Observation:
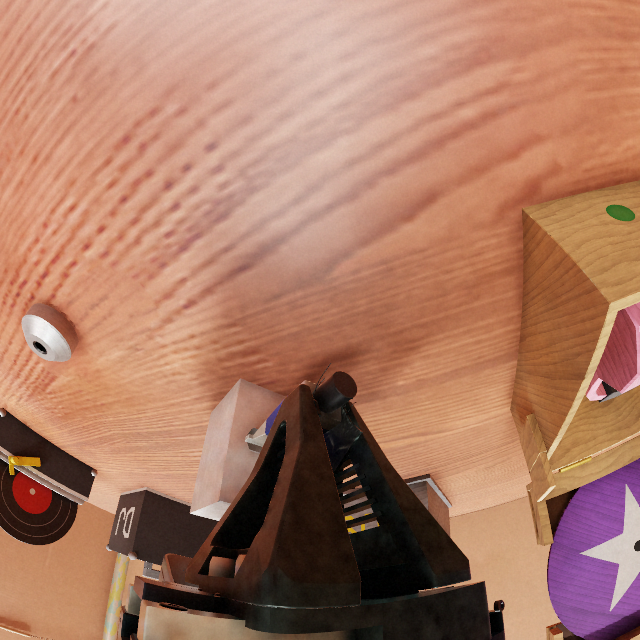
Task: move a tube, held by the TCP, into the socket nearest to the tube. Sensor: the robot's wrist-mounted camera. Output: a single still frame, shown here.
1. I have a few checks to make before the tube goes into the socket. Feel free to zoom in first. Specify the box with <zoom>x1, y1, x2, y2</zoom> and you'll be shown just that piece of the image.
<zoom>190, 310, 360, 480</zoom>
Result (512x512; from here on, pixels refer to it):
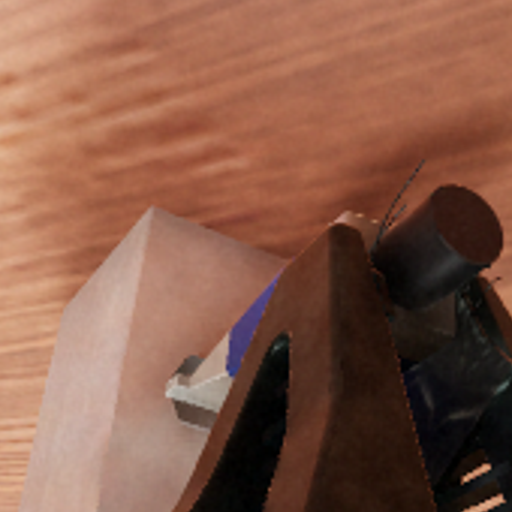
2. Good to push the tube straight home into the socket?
No. Shift the tube 2.8 mm to the far side. Then guide it straight in.
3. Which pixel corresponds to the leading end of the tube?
(226, 408)
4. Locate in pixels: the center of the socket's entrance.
(232, 403)
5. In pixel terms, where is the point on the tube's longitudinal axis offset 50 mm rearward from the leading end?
(401, 276)
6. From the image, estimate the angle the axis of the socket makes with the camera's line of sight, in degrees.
34°
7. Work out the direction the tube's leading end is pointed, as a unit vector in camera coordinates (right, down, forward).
[-0.56, 0.61, 0.56]
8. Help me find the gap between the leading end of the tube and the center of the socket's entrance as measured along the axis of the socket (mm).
1.9 mm
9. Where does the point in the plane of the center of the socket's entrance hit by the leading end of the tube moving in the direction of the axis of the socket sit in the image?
(221, 412)
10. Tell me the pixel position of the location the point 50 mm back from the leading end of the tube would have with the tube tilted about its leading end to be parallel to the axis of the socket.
(406, 283)
